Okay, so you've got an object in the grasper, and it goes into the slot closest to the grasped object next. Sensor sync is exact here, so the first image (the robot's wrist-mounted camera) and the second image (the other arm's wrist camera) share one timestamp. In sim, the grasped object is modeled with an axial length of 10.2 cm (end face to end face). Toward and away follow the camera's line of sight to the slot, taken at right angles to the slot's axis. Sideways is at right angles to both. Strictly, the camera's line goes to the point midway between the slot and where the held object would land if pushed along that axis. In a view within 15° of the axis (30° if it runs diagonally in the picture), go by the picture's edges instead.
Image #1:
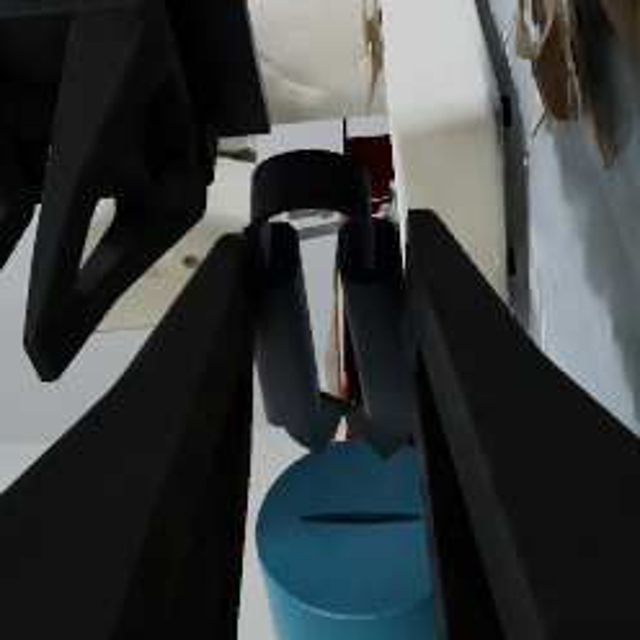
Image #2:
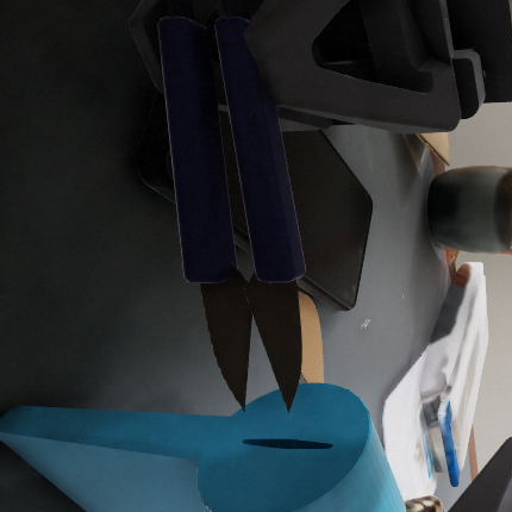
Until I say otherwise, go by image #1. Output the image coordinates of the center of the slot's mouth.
(360, 518)
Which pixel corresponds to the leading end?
(352, 458)
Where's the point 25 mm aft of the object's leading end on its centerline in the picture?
(345, 416)
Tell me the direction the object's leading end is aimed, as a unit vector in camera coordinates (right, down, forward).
[0.08, 0.60, 0.80]
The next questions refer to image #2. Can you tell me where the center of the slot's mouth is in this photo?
(287, 443)
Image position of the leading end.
(266, 412)
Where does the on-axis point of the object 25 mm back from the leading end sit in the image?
(252, 311)
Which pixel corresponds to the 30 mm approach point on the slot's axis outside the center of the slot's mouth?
(241, 367)
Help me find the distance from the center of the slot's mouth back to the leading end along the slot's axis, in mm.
14.3
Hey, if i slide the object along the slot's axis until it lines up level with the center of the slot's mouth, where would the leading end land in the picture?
(286, 446)
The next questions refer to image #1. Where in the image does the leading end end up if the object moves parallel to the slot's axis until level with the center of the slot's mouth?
(360, 515)
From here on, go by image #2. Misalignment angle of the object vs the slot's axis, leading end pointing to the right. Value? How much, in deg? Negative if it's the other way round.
-18
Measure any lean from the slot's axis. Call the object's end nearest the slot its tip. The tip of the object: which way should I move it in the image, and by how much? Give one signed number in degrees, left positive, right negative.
-18°
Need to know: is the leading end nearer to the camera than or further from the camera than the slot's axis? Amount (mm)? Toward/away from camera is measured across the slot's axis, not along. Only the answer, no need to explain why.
0.6 mm nearer
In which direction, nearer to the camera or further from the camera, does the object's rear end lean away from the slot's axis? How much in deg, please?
24 deg further
